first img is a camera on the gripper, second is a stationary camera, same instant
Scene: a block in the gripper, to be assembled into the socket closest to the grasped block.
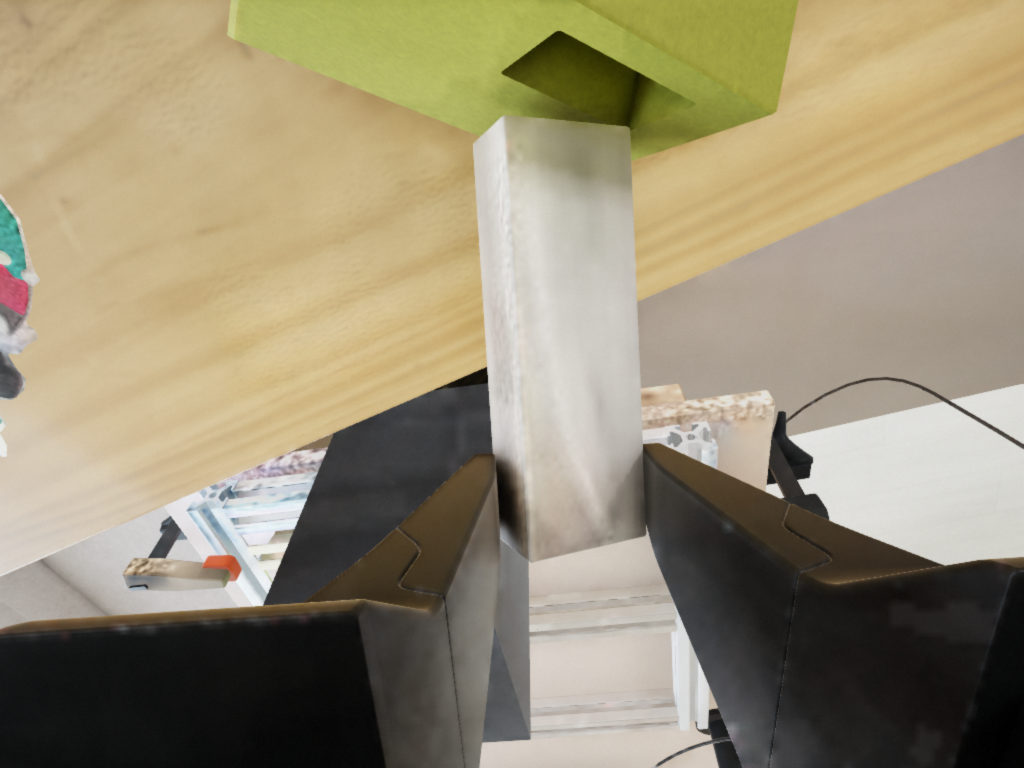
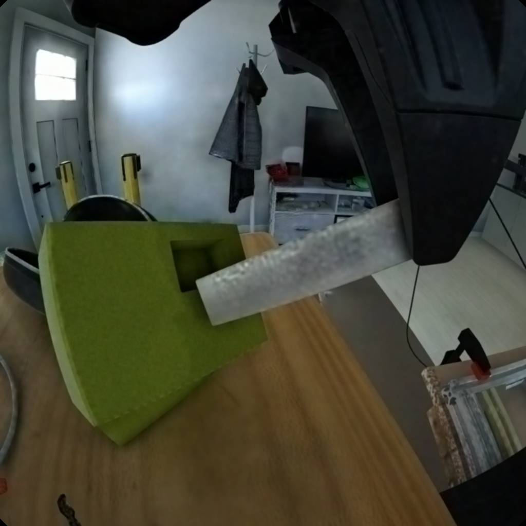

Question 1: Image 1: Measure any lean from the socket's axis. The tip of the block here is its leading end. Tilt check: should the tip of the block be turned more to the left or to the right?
right
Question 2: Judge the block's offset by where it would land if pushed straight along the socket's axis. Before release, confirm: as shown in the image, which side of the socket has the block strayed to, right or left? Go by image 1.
Left
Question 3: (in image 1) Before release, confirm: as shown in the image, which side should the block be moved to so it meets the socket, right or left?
Right
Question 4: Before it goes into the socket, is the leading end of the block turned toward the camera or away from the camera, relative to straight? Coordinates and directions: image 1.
toward
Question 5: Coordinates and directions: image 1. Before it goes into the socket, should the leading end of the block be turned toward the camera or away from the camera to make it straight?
away
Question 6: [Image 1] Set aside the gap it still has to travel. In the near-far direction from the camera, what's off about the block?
It's too far from the camera.
